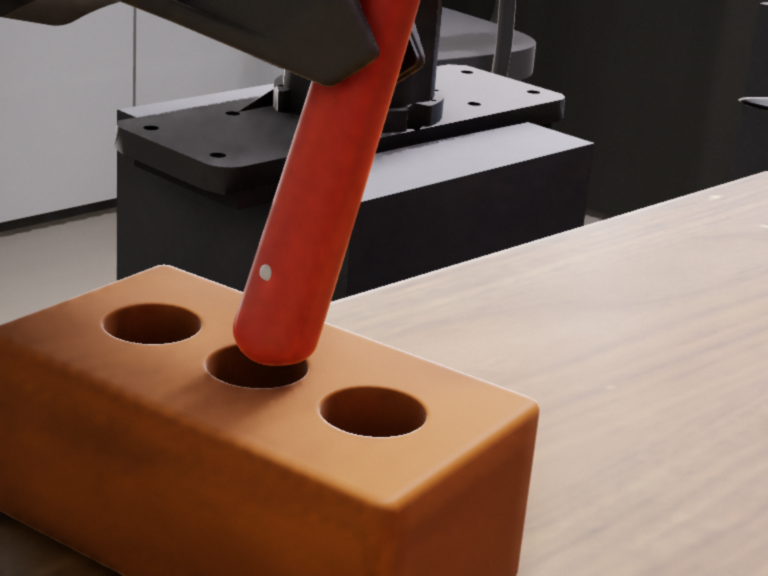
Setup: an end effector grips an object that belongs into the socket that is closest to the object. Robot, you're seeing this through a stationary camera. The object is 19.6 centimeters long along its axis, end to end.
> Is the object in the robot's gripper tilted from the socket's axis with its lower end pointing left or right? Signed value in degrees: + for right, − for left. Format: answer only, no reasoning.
-10

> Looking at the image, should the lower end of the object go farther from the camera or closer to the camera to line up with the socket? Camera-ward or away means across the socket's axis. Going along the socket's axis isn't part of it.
Farther

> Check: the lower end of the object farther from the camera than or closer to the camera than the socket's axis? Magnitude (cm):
0.15 cm closer

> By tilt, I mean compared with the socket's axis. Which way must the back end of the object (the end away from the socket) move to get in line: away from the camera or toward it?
Toward it

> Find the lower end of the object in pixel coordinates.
[267, 359]

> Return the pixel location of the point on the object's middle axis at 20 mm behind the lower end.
[290, 264]

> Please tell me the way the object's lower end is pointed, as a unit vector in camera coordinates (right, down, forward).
[-0.25, 0.92, 0.29]

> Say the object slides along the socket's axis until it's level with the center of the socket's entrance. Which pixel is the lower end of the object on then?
[266, 368]

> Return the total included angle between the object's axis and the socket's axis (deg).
11
